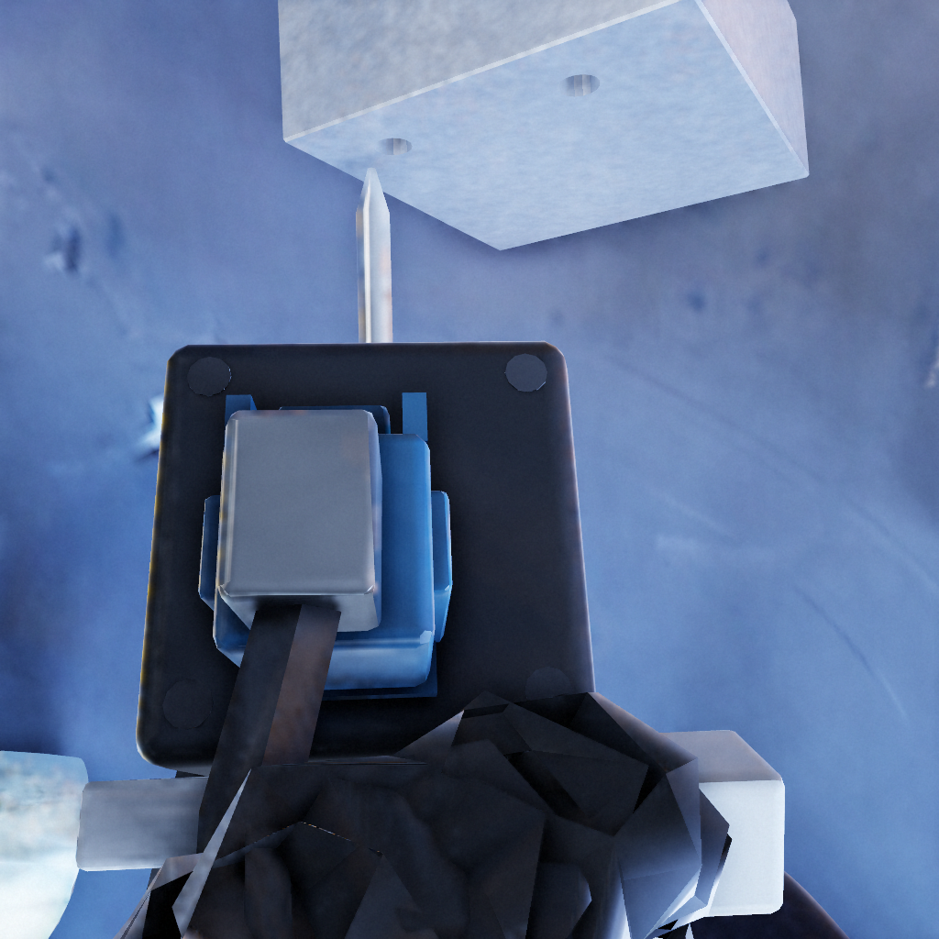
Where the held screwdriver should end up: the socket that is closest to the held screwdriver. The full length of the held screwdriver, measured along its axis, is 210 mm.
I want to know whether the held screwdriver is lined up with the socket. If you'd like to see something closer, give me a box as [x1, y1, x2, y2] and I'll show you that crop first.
[280, 120, 490, 330]
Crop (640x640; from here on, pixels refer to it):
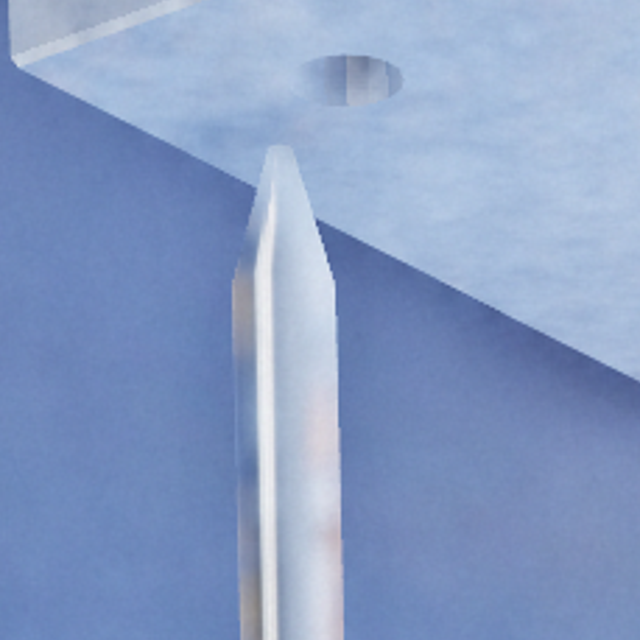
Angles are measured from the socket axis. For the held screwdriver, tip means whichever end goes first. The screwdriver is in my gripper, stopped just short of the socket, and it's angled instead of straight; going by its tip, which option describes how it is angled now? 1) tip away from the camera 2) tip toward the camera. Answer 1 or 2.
2
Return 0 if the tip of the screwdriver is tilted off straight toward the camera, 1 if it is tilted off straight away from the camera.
0
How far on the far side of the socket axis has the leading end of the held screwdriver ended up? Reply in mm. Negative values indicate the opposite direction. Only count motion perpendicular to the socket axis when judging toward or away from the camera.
3
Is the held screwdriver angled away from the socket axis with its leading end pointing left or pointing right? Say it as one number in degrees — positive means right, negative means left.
1
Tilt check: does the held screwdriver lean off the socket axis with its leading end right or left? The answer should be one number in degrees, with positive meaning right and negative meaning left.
1
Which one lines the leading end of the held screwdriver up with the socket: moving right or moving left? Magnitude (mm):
4 mm right
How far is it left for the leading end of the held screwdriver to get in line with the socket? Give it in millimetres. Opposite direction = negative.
-4
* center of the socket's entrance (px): (345, 81)
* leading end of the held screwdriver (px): (280, 148)
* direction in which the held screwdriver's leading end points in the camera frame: [-0.02, -1.00, 0.04]
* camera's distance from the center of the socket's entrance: 17.0 cm
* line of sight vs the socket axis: 66°
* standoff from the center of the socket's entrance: 3 mm
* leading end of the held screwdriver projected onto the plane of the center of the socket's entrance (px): (278, 106)
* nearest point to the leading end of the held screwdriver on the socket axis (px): (348, 124)
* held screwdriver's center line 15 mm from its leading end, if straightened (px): (291, 399)
